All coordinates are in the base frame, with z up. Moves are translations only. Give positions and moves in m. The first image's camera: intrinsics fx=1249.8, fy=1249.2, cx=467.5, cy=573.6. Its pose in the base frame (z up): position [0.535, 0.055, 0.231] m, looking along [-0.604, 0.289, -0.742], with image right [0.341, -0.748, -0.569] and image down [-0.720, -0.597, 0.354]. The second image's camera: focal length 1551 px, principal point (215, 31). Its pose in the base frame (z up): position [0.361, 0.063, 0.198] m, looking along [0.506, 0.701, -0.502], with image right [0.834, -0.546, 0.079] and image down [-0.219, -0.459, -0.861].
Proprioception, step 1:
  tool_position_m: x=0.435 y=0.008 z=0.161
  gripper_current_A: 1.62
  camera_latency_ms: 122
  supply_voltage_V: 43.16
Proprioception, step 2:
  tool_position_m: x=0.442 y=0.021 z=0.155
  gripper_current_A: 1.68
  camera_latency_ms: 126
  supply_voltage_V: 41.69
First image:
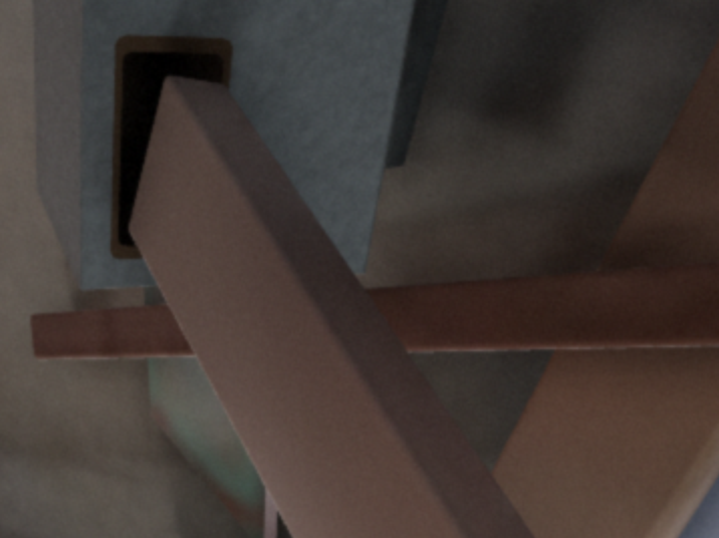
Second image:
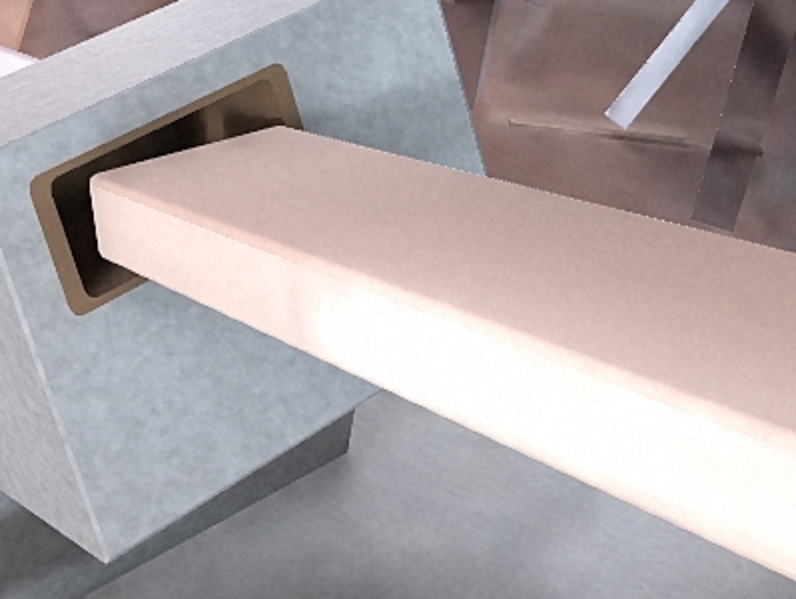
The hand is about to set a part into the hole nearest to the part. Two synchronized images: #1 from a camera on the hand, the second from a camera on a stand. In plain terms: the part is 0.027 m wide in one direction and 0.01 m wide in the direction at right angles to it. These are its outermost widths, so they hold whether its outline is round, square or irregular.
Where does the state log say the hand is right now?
x=0.442 y=0.021 z=0.155
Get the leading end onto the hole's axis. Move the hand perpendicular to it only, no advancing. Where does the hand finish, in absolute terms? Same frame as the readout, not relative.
x=0.442 y=0.021 z=0.155
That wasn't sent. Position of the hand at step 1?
x=0.435 y=0.008 z=0.161
